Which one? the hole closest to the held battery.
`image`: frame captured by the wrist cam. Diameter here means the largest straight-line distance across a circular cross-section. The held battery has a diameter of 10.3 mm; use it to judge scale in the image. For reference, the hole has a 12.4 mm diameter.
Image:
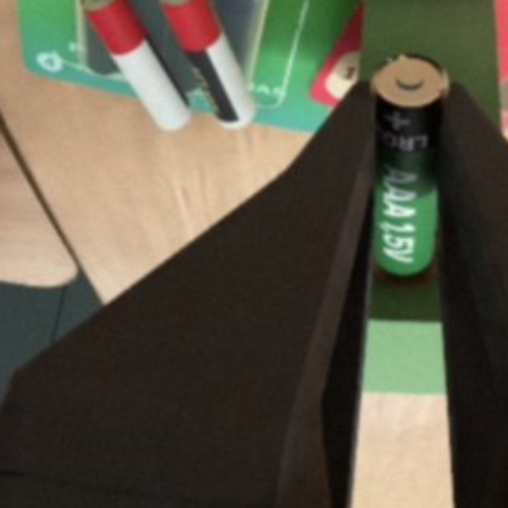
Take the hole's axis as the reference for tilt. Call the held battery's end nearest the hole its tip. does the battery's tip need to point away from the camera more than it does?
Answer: yes
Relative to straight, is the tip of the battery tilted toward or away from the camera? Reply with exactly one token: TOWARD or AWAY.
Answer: TOWARD
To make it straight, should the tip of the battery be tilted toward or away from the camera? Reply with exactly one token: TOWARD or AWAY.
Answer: AWAY
